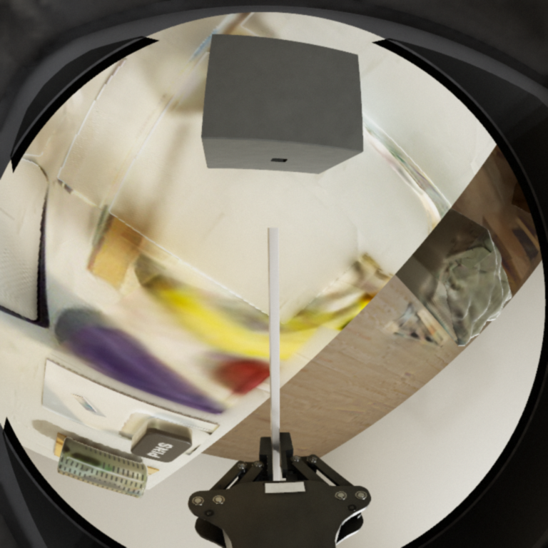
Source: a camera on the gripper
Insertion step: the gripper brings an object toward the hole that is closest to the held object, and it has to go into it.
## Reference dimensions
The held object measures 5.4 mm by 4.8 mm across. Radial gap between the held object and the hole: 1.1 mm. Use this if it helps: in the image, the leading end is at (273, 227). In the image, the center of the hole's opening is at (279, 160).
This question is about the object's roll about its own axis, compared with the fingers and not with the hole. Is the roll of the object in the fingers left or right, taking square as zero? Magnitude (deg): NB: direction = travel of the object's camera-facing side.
Can't tell exactly from this view: probably between 32 degrees left and 13 degrees right. A closer look or another angle would help.

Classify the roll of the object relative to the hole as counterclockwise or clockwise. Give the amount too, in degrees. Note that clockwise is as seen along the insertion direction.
Hard to tell from this view: somewhere between 36 degrees clockwise and 10 degrees counterclockwise. I'd look again from closer, or from another side.

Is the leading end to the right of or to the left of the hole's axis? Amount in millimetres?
Left, 2.2 mm

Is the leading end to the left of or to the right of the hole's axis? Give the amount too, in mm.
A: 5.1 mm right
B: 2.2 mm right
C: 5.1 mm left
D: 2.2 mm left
D

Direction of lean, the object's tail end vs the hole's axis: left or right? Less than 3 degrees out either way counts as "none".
none

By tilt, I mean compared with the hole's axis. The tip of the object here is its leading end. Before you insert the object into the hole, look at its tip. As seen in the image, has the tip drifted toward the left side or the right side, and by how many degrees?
The left side, 2 degrees

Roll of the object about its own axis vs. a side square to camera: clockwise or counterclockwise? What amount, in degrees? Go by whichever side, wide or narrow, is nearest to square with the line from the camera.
Unclear from this view: somewhere between 38 degrees clockwise and 7 degrees counterclockwise. I'd look again from closer, or from another side.

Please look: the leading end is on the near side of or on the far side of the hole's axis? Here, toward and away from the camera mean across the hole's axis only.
Far side

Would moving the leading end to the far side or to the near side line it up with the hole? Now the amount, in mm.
Near side, 7.3 mm

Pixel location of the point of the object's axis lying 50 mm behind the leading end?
(273, 320)

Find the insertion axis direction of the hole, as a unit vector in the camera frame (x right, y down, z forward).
[0.02, -0.99, -0.15]

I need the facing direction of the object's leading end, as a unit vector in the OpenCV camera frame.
[-0.01, -0.99, -0.16]

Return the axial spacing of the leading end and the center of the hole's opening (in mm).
34.3 mm

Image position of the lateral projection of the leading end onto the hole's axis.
(277, 227)

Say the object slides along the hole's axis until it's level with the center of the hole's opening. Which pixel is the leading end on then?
(274, 163)

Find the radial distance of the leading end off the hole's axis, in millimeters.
7.7 mm
